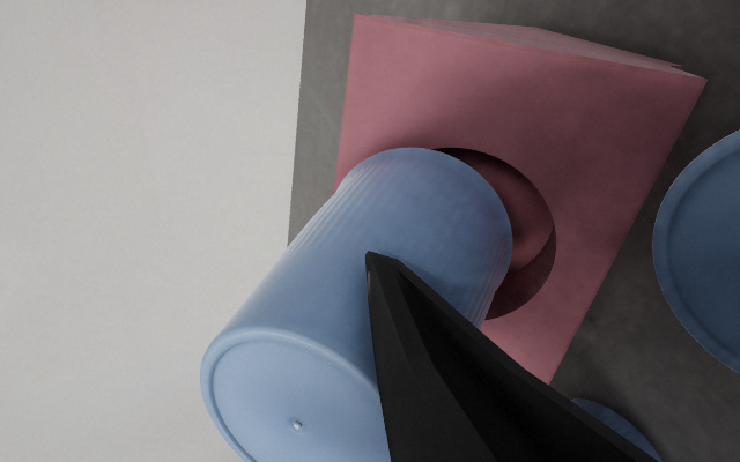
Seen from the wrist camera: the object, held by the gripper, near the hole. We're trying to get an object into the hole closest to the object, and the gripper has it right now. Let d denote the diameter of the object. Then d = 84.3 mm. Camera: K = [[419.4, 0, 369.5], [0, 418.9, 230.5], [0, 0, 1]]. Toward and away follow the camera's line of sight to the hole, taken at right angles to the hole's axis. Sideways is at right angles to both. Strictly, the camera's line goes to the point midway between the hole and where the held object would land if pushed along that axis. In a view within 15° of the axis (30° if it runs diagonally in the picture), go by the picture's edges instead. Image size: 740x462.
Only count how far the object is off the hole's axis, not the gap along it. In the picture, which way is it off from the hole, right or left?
left
